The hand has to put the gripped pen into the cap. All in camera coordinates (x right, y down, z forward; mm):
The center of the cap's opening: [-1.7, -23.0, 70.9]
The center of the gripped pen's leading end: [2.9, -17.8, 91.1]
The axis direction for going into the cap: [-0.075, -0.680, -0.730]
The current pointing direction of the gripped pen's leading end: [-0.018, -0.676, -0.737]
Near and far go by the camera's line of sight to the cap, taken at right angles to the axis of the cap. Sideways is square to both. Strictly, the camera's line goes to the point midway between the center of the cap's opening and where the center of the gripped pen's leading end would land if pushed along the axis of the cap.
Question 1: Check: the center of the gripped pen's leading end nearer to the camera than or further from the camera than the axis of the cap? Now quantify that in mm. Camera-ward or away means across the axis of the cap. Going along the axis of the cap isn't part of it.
10 mm further
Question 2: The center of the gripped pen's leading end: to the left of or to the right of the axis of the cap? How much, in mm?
4 mm right
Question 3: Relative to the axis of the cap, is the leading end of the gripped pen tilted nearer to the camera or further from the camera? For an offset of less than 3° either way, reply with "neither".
neither
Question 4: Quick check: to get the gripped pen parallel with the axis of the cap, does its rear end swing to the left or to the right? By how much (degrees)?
3.3° right
